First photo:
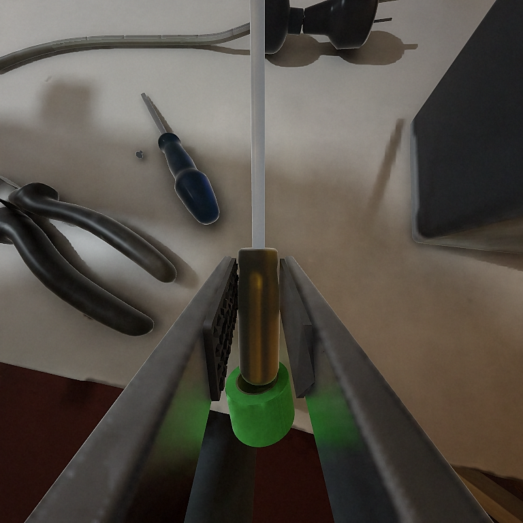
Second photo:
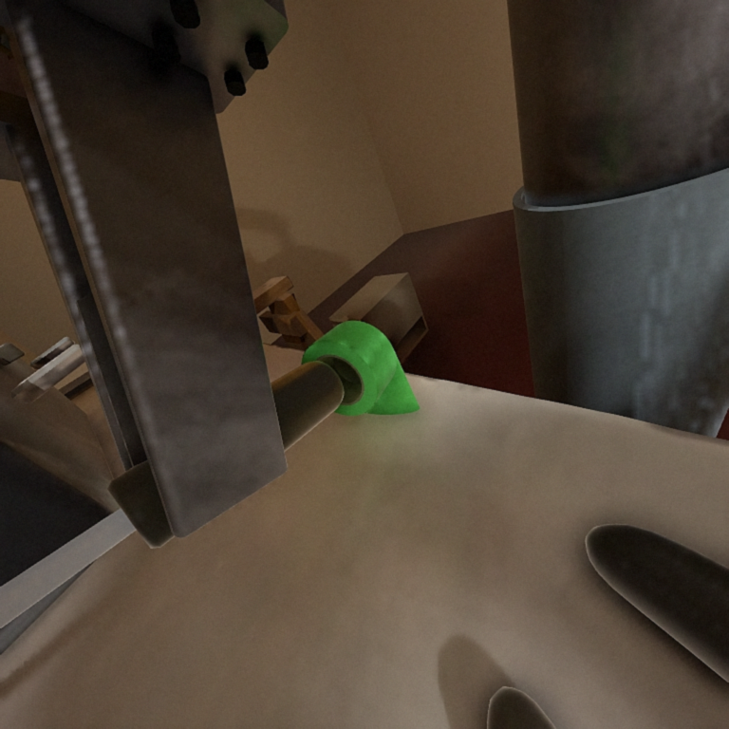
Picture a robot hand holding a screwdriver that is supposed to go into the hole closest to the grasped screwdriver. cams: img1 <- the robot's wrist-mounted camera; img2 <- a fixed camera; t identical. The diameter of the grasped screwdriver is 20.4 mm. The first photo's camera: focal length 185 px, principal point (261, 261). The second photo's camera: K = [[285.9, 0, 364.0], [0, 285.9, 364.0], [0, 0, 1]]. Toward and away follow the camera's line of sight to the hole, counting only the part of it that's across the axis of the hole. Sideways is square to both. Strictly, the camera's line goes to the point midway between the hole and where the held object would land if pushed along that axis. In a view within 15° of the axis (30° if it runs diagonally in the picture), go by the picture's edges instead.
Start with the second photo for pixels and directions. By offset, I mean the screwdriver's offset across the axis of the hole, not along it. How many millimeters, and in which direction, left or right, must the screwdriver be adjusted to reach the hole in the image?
3 mm, right
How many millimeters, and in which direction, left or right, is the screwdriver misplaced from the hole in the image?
3 mm, left
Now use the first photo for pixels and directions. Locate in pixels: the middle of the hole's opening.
(257, 377)
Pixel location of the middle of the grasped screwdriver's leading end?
(259, 374)
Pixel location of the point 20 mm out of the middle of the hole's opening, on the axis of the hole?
(250, 341)
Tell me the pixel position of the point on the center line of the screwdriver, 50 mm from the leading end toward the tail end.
(258, 280)
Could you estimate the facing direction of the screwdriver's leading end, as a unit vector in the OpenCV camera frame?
[0.01, 0.99, 0.16]
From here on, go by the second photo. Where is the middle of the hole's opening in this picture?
(337, 380)
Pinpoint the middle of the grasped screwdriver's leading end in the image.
(327, 380)
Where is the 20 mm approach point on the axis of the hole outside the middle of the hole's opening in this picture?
(307, 412)
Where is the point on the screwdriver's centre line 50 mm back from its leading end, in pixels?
(197, 471)
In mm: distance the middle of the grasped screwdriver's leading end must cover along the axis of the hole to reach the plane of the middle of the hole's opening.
3 mm
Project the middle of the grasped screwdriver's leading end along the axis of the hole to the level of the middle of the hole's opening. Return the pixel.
(331, 376)
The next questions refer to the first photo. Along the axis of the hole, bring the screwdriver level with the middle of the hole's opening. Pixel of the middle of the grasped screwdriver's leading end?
(260, 379)
